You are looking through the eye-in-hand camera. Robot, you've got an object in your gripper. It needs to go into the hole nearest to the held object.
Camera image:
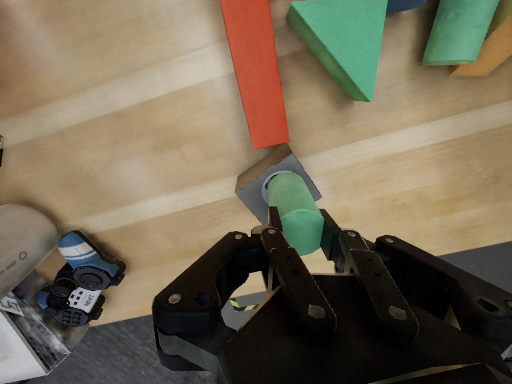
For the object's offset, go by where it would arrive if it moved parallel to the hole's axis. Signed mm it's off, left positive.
-3.6 mm

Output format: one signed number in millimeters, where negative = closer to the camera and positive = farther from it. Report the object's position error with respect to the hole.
-1.9

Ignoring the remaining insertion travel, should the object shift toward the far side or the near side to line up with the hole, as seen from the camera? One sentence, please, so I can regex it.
It should shift toward the far side.
